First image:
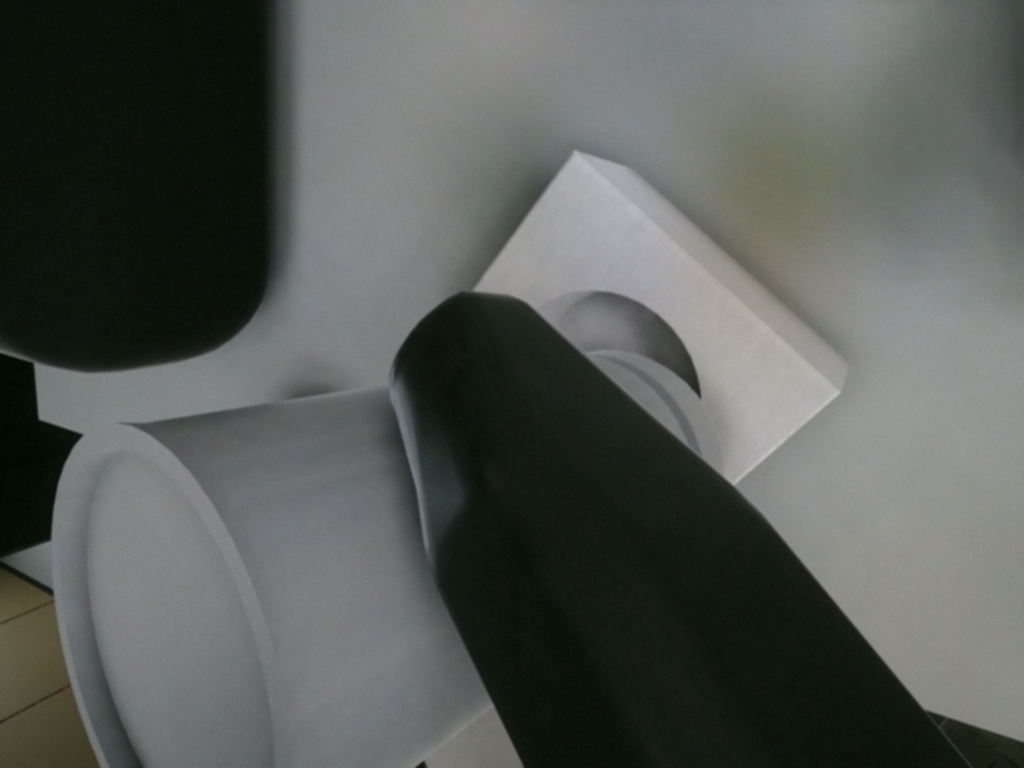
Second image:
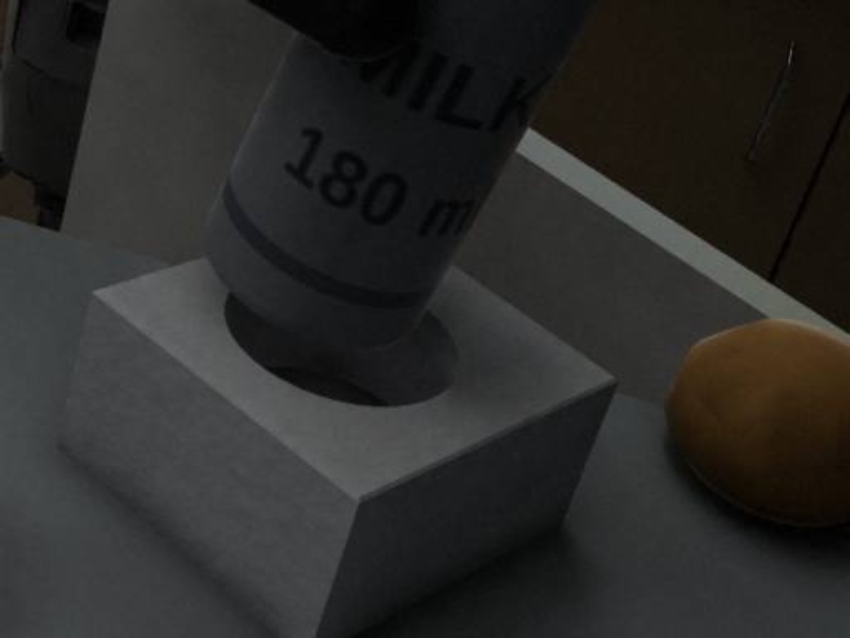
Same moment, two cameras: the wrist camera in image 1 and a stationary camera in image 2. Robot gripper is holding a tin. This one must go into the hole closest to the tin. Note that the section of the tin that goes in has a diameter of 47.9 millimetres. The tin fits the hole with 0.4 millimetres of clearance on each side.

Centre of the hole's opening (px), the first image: [592, 399]
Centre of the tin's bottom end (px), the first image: [620, 459]
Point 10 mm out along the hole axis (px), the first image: [574, 408]
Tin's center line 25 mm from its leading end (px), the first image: [556, 486]
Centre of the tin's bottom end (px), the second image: [310, 275]
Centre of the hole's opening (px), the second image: [343, 333]
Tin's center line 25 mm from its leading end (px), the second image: [360, 179]
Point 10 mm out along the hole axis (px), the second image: [355, 292]
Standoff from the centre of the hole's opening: 4 mm
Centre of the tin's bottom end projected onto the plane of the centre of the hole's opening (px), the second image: [305, 293]
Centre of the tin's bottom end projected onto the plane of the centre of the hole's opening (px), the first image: [626, 453]
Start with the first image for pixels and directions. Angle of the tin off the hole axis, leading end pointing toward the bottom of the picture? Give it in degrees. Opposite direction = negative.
2
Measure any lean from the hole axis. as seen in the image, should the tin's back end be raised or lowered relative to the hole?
it should be lowered.
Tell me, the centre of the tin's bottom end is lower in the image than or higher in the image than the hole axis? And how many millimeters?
12 mm lower
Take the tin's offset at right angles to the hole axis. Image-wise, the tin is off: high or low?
Low
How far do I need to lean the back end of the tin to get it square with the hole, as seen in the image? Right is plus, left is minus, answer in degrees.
9°
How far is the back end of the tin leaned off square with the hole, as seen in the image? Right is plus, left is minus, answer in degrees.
-9°
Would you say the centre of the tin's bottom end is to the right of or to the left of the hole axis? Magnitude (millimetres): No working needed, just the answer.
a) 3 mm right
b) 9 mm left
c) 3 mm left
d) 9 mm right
d
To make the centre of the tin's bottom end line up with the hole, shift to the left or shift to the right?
Left
